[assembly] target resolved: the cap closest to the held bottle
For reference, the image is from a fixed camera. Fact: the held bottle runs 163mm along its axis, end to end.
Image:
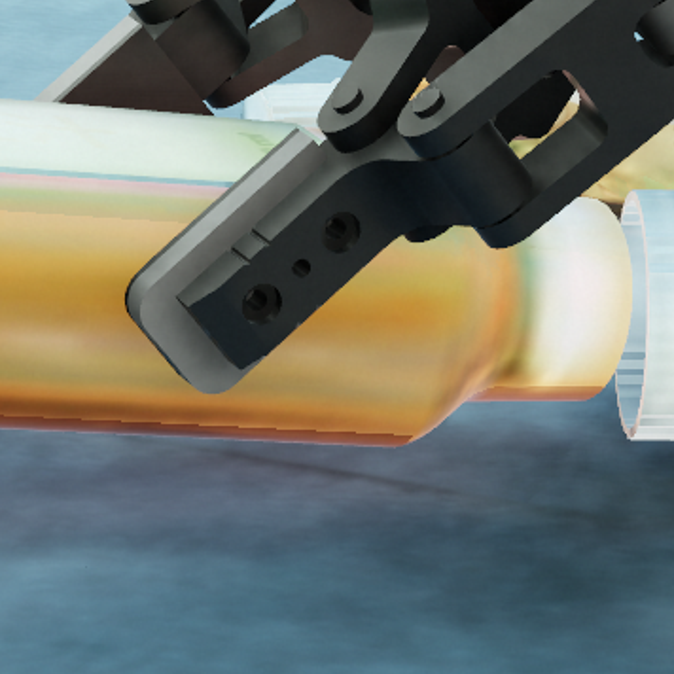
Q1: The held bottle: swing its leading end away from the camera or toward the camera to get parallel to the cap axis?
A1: Toward
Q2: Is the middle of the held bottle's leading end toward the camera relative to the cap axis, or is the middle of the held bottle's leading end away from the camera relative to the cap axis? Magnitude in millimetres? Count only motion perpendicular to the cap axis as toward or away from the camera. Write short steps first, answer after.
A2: Leading end at (583, 299), cap at (630, 314)
Gap along the axis ≈ 7.5 mm
Pushed straight in, it lands at (628, 300)
Its miss has a component of 1.9 px away from the camera
Scale that way ≈ 0.88 px/mm
Offset = 1.9 / 0.88 = 2.2 mm
Answer: Away, 2.2 mm
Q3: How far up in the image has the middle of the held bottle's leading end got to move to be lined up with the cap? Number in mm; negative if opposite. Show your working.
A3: Leading end at (583, 299), cap at (630, 314)
Gap along the axis ≈ 7.5 mm
Pushed straight in, it lands at (628, 300)
Its miss has a component of 14.5 px up in the image
Scale that way ≈ 6.17 px/mm
Offset = 14.5 / 6.17 = 2.4 mm
Answer: -2.4
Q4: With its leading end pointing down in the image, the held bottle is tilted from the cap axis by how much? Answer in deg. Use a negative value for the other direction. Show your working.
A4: Leading end at (583, 299)
50 mm back along its center line: (305, 281)
If it were straight, that would be at (275, 296)
The difference has a component of 14.6 px up in the image
At about 6.27 px/mm, that's 14.6 / 6.27 = 2.3 mm
Its tail end leans asin(2.3 / 50) = 3° that way, so its leading end points down in the image
Answer: 3
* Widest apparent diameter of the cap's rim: 229 px
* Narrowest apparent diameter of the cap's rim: 33 px
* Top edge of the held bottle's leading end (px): (588, 197)
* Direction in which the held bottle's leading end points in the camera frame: [0.88, 0.06, 0.47]
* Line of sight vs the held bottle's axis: 62°
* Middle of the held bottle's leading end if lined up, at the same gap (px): (584, 314)
